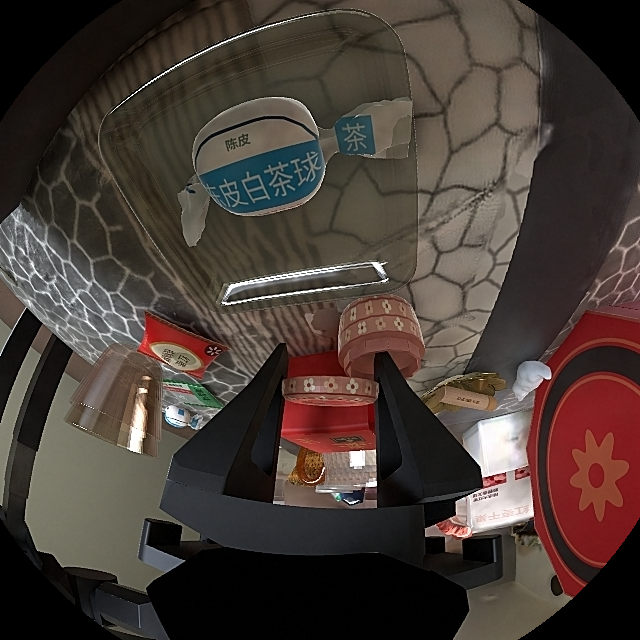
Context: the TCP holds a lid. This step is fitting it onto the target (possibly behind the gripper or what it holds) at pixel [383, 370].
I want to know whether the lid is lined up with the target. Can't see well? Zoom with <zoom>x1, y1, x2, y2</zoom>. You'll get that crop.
<zoom>160, 260, 440, 540</zoom>
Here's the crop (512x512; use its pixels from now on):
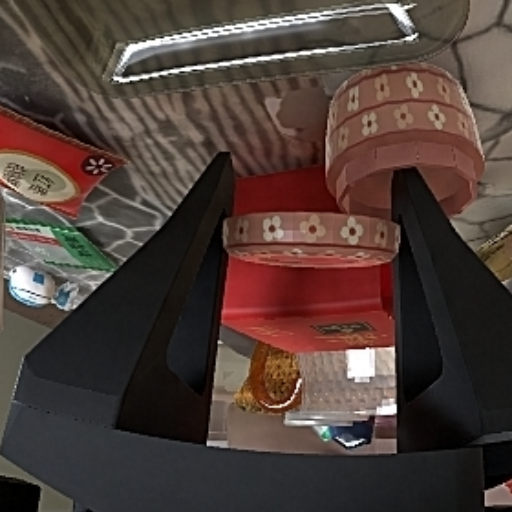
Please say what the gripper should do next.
Tilt the lid's rear end 3° to the right and 15° toward the viewer, pivoting on its leading end. Shift the lid 26 mm to the right and 5 mm away from the viewer. Then slide it straight on.
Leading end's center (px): (311, 228)
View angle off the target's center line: 64°
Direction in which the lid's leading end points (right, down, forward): [0.04, -0.92, 0.39]
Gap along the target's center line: 9 mm
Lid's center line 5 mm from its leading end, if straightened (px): (311, 246)
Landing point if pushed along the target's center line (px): (312, 197)
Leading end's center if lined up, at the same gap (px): (411, 230)
